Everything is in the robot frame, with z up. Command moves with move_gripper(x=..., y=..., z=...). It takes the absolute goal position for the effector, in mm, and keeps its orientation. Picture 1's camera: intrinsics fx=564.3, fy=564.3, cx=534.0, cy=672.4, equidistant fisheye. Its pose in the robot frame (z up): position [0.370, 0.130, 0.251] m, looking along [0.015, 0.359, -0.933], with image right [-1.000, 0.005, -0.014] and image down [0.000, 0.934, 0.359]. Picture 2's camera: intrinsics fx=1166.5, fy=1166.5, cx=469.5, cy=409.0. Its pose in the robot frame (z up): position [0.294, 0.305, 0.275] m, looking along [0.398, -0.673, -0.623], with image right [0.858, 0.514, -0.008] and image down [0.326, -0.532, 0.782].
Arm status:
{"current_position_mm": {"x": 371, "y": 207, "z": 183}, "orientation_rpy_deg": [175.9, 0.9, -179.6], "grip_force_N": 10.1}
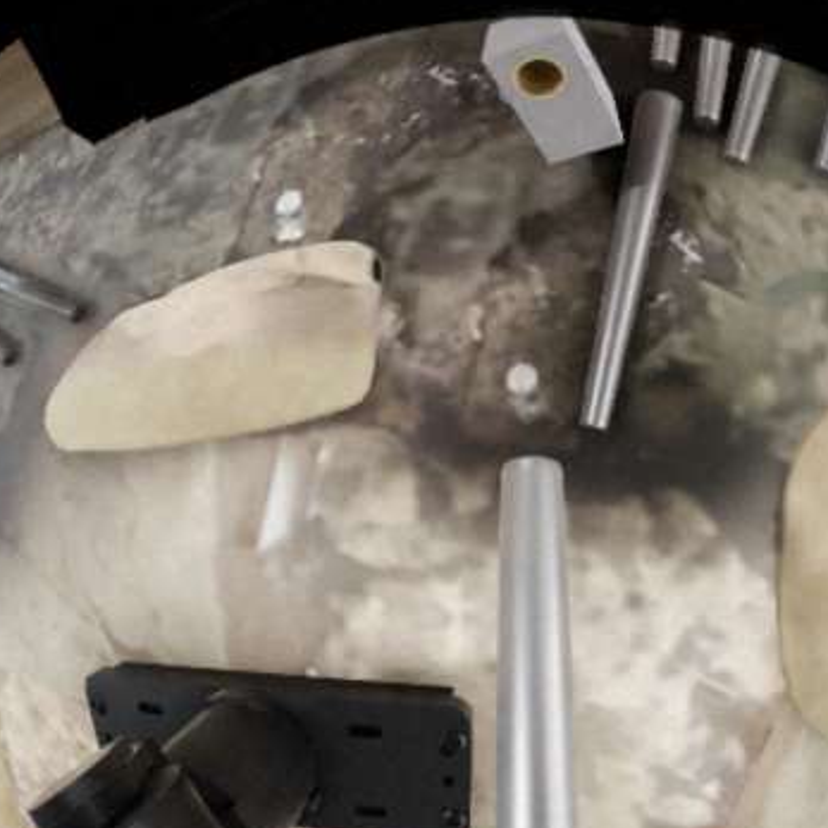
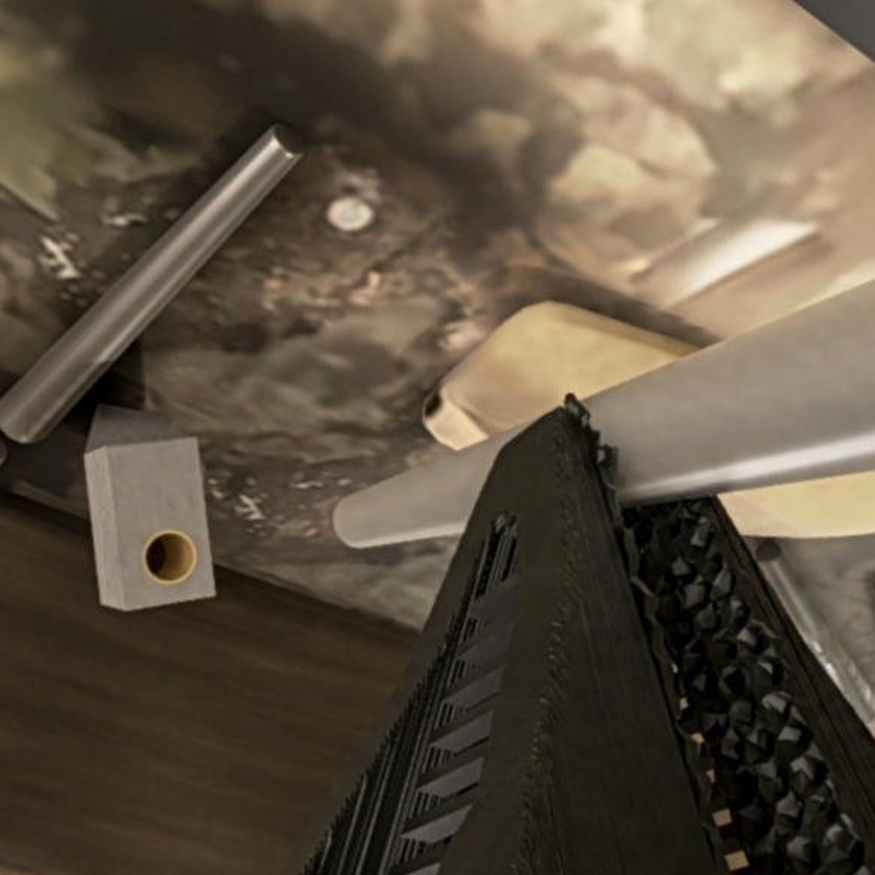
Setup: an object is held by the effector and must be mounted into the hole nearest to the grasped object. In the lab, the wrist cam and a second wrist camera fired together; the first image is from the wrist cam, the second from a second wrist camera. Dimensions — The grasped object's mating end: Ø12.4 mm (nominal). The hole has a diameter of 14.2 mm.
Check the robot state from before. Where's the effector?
{"x": 371, "y": 207, "z": 183}

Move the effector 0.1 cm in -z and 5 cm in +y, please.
move_gripper(x=371, y=257, z=182)
